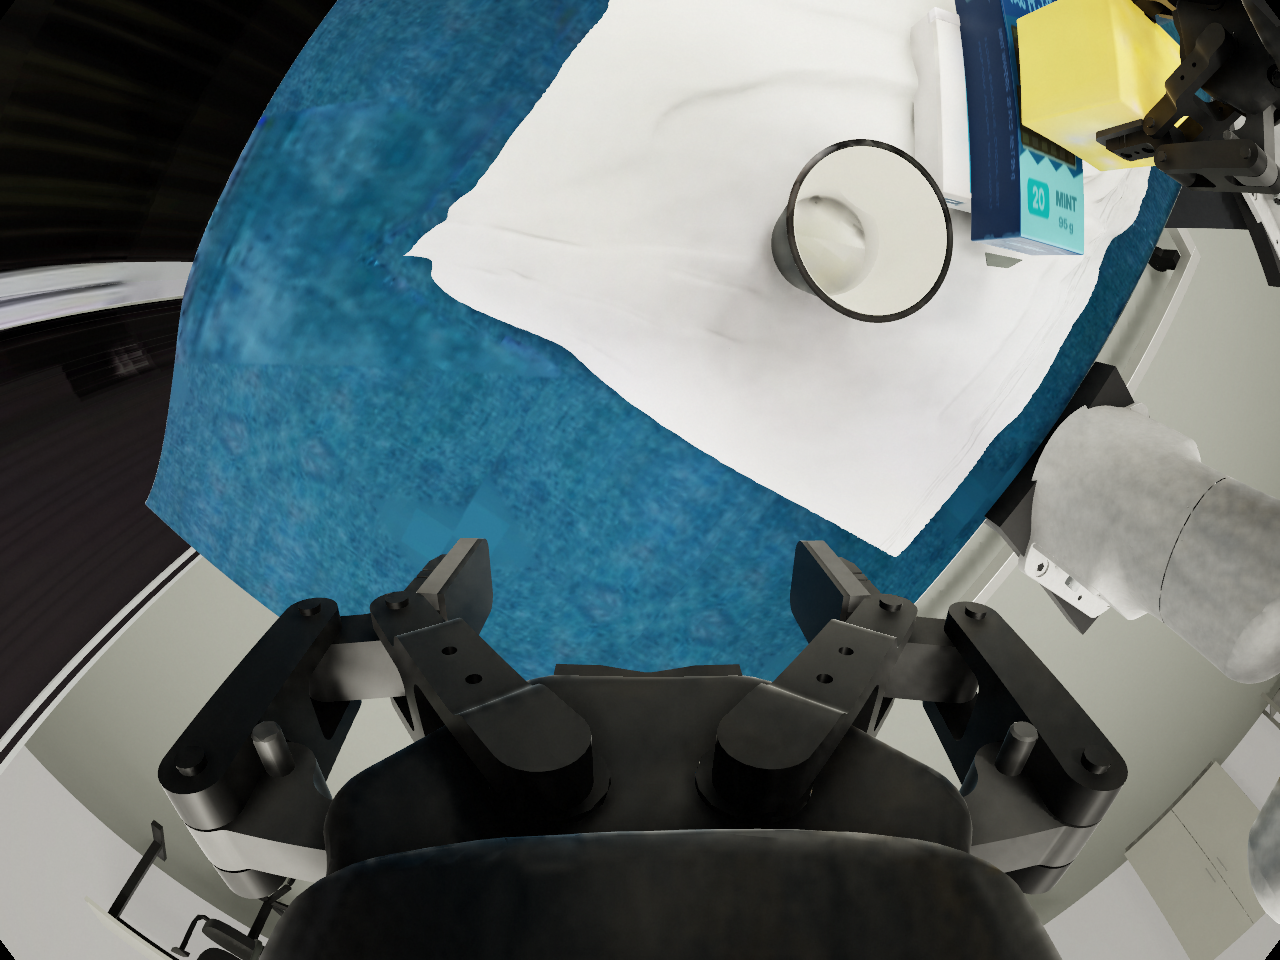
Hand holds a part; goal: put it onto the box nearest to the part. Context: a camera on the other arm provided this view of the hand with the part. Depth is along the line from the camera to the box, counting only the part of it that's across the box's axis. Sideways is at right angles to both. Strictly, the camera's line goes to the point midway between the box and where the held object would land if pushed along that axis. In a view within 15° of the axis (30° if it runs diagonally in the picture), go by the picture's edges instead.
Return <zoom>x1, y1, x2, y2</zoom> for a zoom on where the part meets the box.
<zoom>880, 0, 1280, 400</zoom>
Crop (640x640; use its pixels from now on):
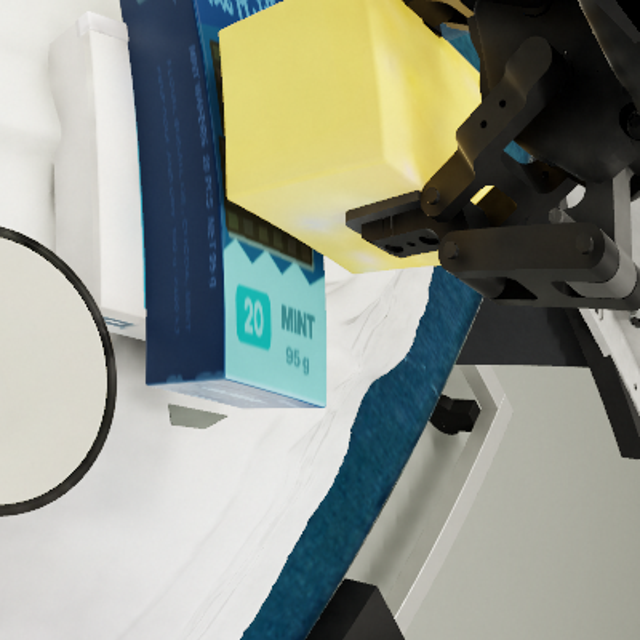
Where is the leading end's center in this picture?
(291, 152)
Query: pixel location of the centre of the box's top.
(268, 150)
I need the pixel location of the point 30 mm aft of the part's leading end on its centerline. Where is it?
(351, 135)
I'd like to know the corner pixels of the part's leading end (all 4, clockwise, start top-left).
(216, 30), (345, 115), (352, 276), (224, 199)
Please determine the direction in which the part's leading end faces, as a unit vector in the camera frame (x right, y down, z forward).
[-0.09, -0.32, 0.94]
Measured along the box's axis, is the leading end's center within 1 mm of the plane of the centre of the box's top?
No
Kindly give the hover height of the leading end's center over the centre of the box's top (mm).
10.7 mm
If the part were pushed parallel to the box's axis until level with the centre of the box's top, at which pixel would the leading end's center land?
(273, 159)
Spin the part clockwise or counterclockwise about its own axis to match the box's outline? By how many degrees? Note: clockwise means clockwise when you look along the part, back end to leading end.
Counterclockwise, 5.7 degrees
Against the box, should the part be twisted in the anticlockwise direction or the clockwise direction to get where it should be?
anticlockwise
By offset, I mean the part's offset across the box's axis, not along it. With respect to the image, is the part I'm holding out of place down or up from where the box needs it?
down
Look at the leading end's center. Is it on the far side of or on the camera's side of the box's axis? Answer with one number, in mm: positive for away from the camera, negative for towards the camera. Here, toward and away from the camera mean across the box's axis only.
0.2
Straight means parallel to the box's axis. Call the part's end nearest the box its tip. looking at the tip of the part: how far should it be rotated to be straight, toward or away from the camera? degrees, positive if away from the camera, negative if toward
+4.3°
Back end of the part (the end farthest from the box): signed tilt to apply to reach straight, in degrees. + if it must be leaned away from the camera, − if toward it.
-4.3°
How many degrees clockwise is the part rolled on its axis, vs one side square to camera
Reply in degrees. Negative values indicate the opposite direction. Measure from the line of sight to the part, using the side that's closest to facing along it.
35.7
